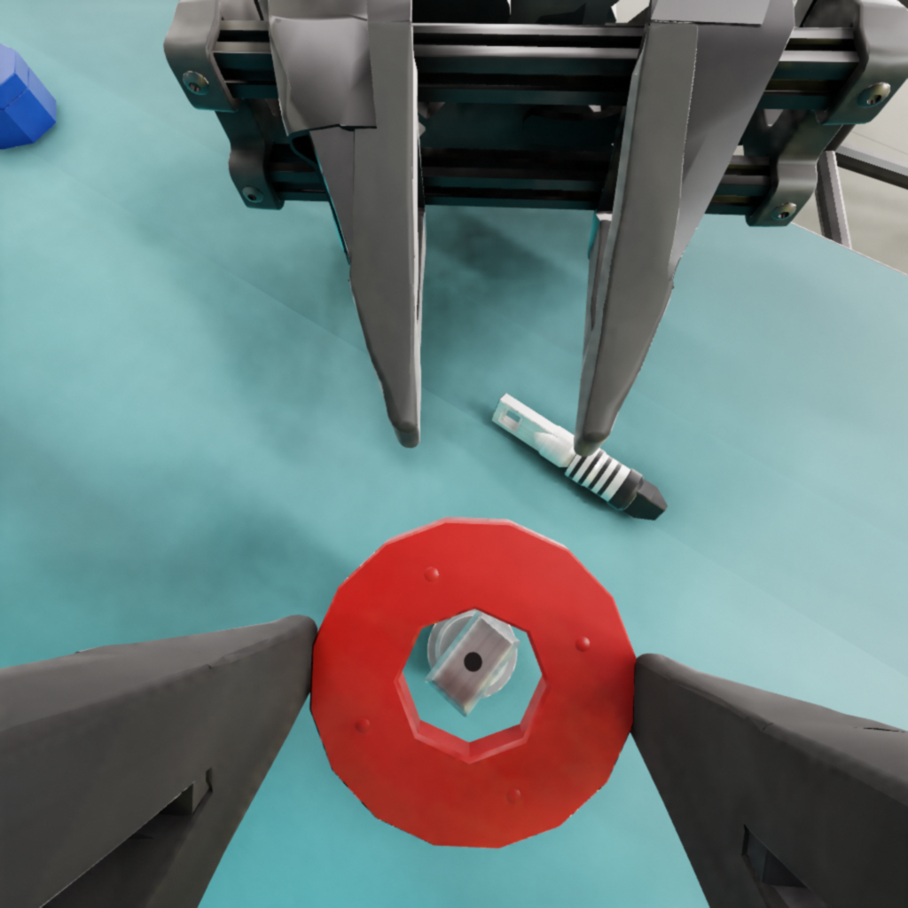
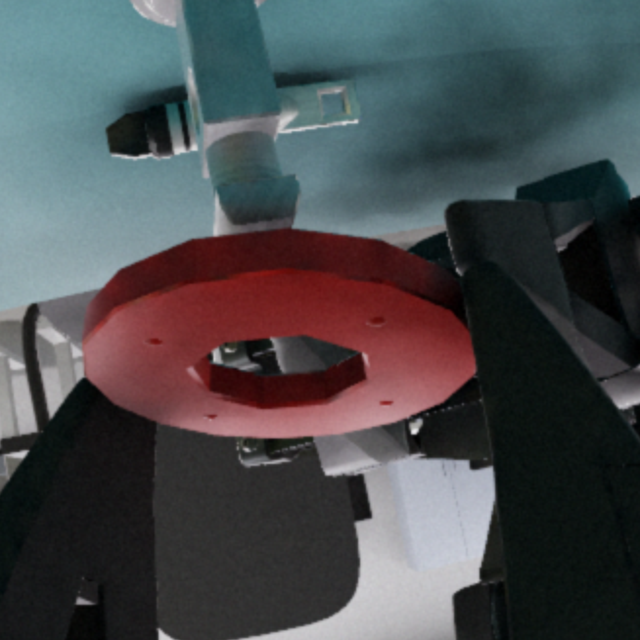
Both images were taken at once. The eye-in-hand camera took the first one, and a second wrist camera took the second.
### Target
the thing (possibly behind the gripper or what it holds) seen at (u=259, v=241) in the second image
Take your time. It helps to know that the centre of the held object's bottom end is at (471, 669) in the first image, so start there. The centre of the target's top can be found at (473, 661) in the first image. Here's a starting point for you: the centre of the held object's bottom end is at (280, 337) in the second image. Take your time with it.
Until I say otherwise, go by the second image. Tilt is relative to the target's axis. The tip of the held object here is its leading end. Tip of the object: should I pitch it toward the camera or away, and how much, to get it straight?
Toward, 15.1°
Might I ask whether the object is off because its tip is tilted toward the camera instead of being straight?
No
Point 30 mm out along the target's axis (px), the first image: (474, 682)
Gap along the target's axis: 11.7 mm
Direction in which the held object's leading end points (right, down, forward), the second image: [-0.02, -0.92, 0.39]
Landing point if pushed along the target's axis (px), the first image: (471, 663)
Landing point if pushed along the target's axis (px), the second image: (260, 240)
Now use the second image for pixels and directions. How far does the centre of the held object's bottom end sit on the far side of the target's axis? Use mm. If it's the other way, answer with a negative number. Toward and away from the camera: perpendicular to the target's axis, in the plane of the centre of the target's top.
-0.3
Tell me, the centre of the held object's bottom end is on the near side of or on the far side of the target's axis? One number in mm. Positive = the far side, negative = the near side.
-0.3
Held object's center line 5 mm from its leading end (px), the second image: (281, 378)
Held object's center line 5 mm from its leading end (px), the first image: (472, 685)
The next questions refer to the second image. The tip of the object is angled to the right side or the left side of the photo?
It is angled to the right side.
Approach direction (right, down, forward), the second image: [-0.20, -0.97, 0.14]
